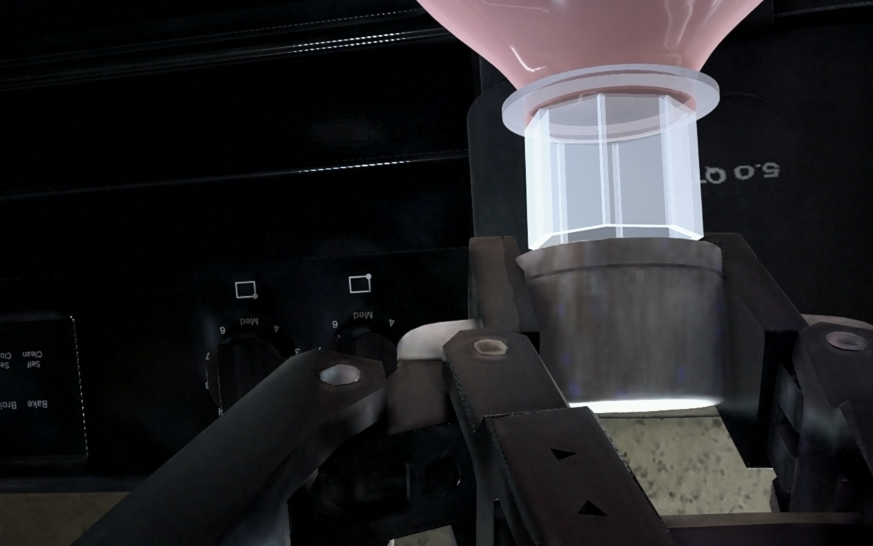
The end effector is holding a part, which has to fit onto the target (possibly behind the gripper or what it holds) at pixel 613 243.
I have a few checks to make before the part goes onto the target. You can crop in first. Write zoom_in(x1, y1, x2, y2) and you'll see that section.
zoom_in(460, 130, 780, 450)
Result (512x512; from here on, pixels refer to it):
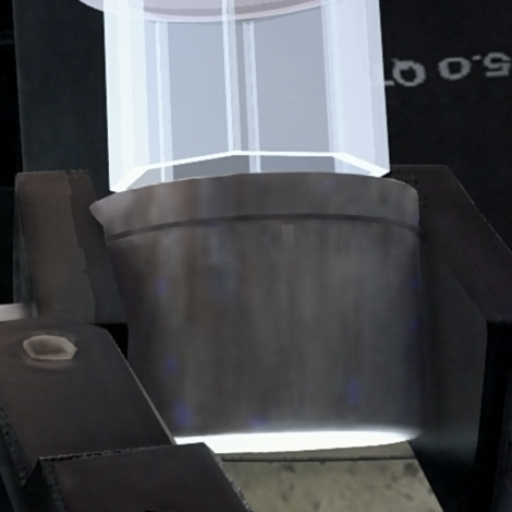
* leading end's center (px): (247, 202)
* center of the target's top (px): (245, 182)
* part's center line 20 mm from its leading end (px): (261, 408)
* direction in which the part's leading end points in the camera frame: [-0.03, -0.98, 0.20]
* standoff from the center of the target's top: 2 mm
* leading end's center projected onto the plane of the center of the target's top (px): (246, 186)
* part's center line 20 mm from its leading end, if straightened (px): (259, 408)
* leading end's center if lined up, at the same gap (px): (246, 199)
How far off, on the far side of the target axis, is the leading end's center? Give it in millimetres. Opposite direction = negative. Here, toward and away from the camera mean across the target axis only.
2
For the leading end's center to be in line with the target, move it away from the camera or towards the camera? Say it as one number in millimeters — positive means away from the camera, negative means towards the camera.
-2
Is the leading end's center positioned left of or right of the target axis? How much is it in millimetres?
0 mm
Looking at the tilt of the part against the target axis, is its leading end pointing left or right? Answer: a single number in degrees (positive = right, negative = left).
-1
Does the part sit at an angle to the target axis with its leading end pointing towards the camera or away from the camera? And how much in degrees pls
0 degrees
